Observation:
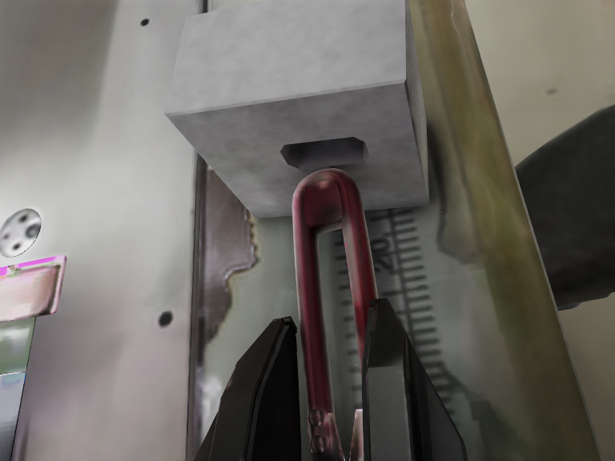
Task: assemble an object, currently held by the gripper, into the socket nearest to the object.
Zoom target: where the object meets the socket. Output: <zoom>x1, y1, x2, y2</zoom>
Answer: <zoom>180, 90, 520, 430</zoom>
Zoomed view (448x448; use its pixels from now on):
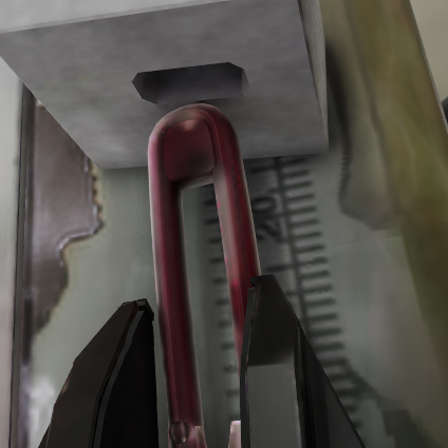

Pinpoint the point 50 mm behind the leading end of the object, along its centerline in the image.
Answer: [214, 350]

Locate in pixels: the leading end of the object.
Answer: [189, 110]

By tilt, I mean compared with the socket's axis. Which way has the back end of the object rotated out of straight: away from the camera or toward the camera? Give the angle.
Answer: Away from the camera, 3.3°

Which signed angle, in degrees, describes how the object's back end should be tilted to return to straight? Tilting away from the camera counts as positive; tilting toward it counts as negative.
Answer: -3.3°

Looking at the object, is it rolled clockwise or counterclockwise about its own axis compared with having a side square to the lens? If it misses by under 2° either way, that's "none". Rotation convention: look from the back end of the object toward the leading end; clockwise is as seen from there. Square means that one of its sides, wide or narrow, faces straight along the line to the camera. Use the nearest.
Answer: counterclockwise

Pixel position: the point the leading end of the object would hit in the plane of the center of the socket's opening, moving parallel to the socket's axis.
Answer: [189, 100]

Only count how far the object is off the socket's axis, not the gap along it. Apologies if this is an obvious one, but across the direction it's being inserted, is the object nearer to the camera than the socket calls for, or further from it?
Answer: further

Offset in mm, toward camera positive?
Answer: -6.3 mm

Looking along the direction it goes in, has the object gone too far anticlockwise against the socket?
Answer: Yes

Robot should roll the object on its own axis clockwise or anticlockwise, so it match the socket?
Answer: clockwise

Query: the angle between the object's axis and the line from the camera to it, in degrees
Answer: 62.9°

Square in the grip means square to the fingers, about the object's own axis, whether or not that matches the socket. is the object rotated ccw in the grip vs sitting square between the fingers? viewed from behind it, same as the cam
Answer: yes

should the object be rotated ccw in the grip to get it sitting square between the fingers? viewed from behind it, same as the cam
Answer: no

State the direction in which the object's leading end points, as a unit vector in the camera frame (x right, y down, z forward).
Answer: [-0.08, -0.93, 0.36]

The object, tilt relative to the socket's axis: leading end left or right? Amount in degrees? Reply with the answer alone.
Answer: left, 8.5°

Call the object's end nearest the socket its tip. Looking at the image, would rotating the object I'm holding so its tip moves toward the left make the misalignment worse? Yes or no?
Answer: Yes

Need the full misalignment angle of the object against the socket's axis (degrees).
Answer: 9.1°
